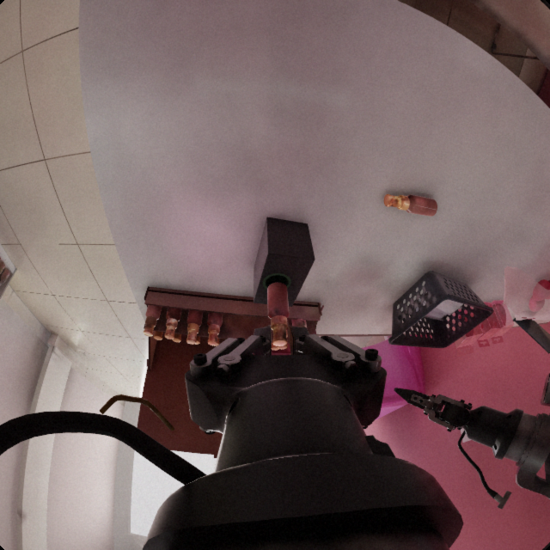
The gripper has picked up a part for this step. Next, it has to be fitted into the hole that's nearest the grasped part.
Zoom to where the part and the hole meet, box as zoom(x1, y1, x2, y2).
zoom(220, 260, 320, 360)
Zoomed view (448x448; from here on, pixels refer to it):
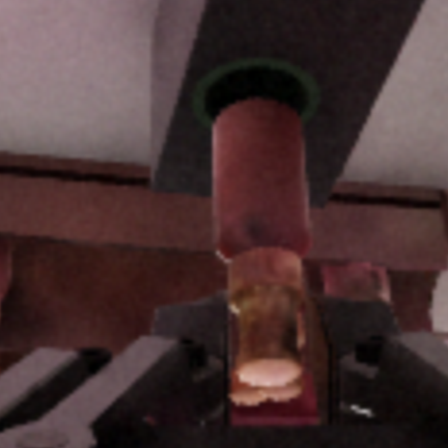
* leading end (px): [257, 121]
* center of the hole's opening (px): [255, 101]
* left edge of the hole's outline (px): [203, 104]
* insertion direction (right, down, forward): [-0.04, -0.75, 0.66]
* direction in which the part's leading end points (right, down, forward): [-0.04, -0.78, 0.62]
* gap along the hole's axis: 4 mm
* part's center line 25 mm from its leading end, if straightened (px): [262, 219]
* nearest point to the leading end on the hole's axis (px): [256, 115]
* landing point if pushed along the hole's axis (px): [256, 107]
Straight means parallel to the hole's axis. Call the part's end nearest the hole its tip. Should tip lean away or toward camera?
away
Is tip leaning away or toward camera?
toward
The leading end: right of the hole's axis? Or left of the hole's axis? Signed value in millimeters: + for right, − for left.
0
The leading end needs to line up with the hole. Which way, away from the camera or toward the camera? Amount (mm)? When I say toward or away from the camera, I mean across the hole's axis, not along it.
toward, 2 mm
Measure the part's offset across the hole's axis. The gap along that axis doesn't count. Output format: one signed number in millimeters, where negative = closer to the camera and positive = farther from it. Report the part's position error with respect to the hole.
2
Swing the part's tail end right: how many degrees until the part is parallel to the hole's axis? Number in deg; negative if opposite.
0
